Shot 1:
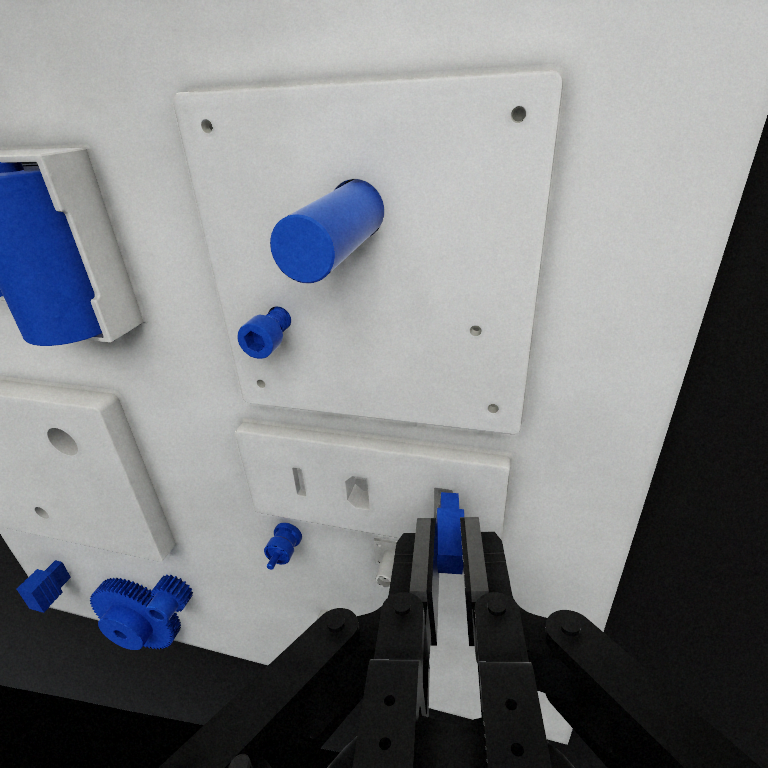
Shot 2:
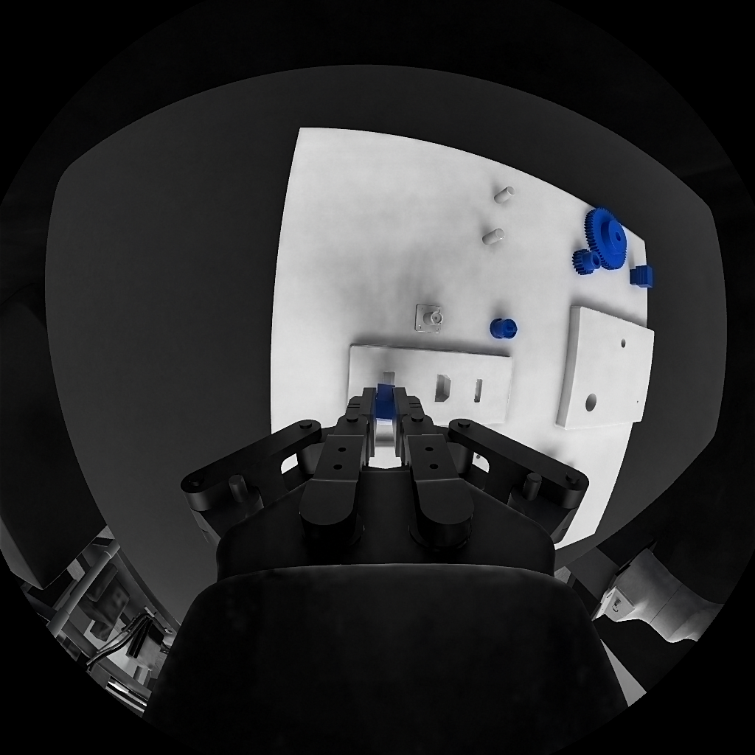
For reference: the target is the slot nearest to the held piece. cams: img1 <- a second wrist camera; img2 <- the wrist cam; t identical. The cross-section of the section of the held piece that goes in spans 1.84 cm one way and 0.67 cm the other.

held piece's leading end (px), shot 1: x=448, y=509
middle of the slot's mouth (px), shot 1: x=442, y=506
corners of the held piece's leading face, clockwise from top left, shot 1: x=440, y=492, x=458, y=493, x=455, y=526, x=438, y=525
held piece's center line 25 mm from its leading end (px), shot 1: x=450, y=563
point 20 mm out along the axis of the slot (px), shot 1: x=434, y=544
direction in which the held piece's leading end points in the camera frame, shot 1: [0.09, -0.52, 0.85]
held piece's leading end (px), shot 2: x=384, y=398
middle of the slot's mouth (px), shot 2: x=388, y=386
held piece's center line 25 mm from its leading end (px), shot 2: x=384, y=409
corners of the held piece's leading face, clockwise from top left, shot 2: x=380, y=383, x=391, y=384, x=388, y=413, x=377, y=412
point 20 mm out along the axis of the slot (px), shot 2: x=394, y=393
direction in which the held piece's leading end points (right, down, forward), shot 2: [0.02, -0.16, 0.99]
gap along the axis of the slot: 7.2 mm
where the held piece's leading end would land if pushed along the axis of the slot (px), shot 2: x=382, y=395
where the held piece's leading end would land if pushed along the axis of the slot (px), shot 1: x=451, y=497

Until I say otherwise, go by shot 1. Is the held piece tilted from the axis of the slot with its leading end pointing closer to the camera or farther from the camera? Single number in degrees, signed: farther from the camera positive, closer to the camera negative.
1

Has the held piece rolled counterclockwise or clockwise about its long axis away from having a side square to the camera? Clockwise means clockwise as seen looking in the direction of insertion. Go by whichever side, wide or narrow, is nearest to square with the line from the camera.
clockwise

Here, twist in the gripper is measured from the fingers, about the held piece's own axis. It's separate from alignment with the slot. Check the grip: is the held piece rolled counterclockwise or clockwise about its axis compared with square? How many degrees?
clockwise, 7°

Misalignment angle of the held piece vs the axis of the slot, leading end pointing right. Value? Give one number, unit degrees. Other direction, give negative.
-10

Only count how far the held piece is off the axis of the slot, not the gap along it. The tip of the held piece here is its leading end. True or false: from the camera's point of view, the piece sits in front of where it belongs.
True

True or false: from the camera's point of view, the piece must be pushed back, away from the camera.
True

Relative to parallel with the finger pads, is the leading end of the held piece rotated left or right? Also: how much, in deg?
0°
